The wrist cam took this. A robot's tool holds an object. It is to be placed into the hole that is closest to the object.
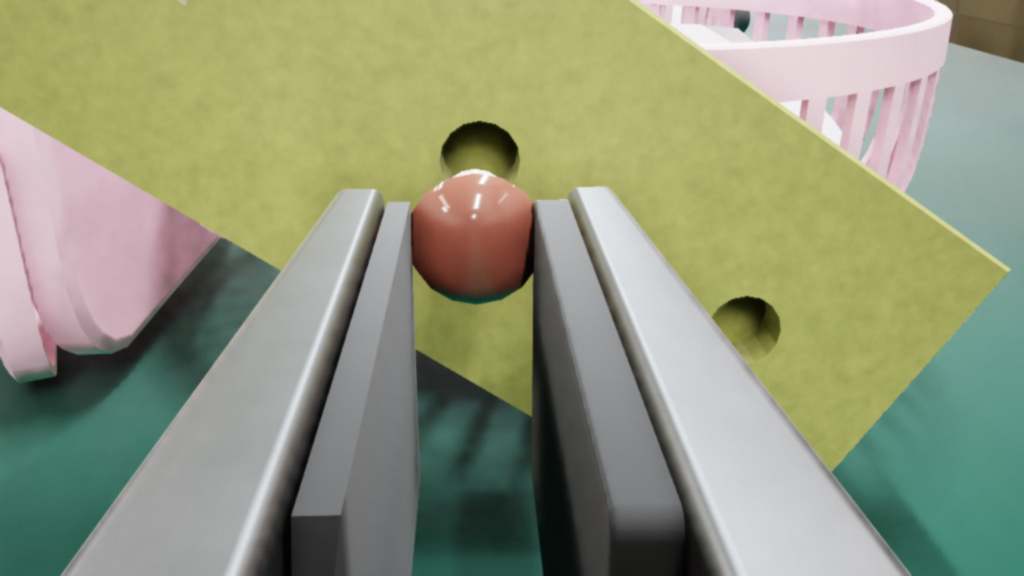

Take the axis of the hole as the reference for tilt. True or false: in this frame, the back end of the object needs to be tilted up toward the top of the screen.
True
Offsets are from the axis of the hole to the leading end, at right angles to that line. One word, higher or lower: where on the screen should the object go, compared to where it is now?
lower
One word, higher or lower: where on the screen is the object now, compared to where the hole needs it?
higher
